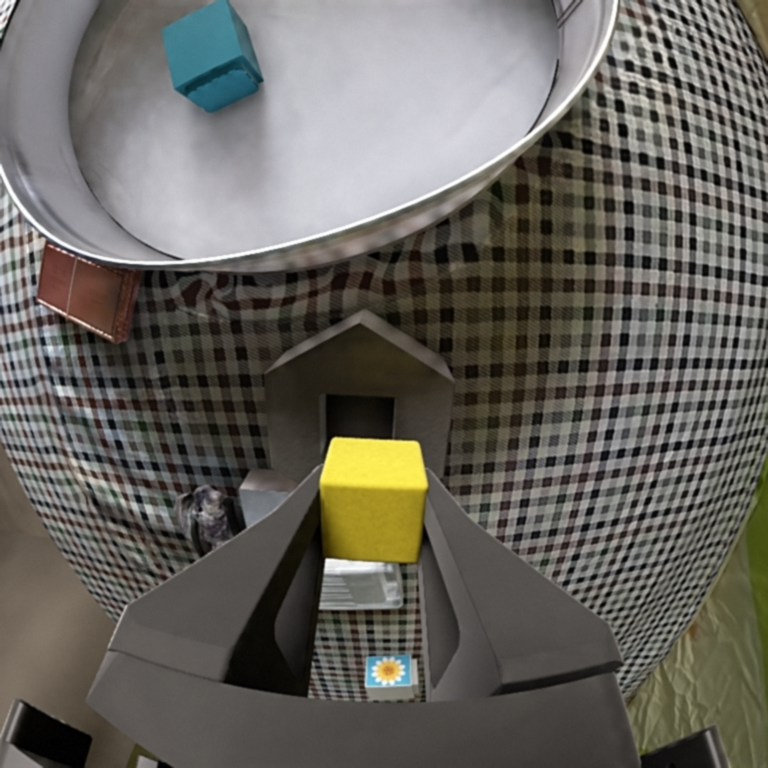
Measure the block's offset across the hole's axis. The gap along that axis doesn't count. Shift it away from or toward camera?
Away

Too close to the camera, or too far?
Too close.

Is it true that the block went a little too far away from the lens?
No

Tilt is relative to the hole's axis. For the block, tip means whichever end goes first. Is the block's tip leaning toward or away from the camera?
It's leaning away from the camera.

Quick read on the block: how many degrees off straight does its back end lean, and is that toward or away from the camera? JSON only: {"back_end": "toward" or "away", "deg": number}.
{"back_end": "toward", "deg": 3}

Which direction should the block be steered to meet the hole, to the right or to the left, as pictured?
It should be steered to the left.
